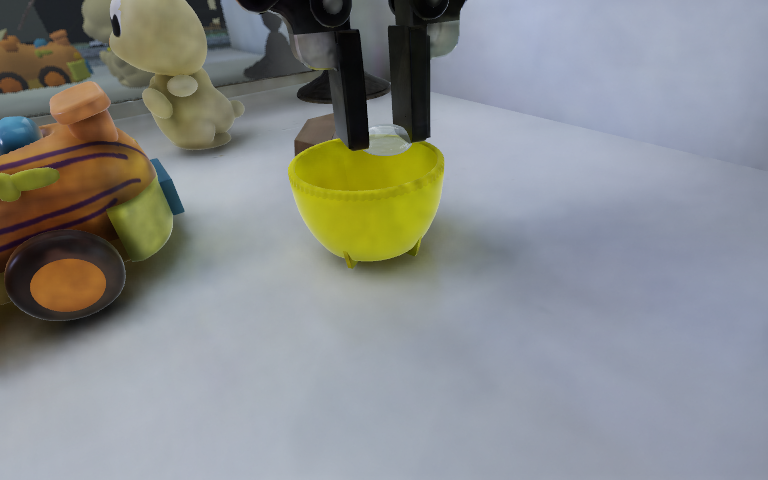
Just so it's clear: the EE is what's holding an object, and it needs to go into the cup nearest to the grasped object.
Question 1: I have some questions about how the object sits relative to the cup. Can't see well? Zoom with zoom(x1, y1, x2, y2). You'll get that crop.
zoom(220, 30, 530, 340)
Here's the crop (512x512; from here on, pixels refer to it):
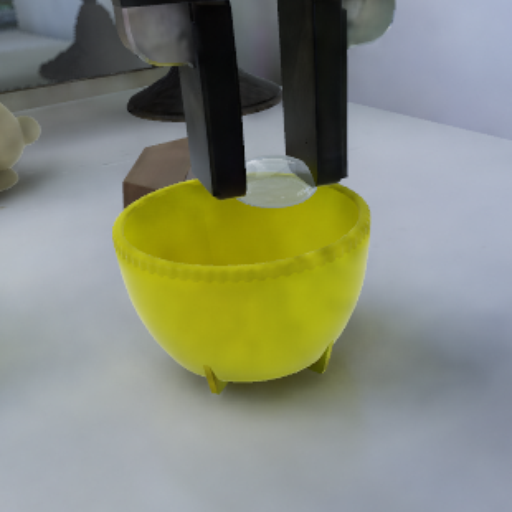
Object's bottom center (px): (273, 192)
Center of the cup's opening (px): (240, 212)
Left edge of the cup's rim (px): (123, 220)
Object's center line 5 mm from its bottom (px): (273, 171)
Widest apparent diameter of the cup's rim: 237 px
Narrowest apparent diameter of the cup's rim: 88 px
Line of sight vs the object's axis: 66°
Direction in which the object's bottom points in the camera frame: [0.03, 0.79, 0.61]
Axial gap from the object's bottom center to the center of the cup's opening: 0.4 cm
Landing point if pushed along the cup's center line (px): (274, 208)
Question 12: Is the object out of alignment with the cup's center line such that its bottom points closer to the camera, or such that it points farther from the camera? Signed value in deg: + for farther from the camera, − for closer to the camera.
4
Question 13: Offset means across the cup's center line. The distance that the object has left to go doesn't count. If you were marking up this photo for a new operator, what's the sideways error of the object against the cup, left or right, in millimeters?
Right, 8 mm
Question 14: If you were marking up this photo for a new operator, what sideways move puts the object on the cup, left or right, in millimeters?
Left, 8 mm
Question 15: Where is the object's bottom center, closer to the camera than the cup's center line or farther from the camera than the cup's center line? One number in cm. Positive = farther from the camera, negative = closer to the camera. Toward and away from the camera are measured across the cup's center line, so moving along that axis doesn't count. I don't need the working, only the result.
0.1
